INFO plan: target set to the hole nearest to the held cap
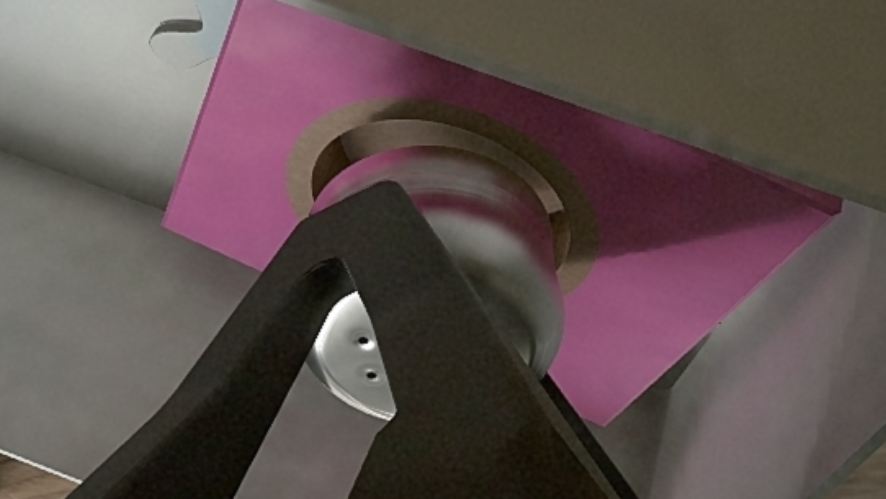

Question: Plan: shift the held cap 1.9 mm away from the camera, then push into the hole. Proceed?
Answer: No. Swing the held cap's back end 12° left and 14° away from the camera, pivoting on its leading end. Then make that move, and guide it straight in.
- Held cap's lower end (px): (427, 244)
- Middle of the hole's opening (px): (437, 215)
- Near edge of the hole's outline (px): (467, 130)
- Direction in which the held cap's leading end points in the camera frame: [0.08, -0.64, 0.77]
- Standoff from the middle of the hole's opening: 6.7 mm
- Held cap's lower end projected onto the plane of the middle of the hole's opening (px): (440, 207)
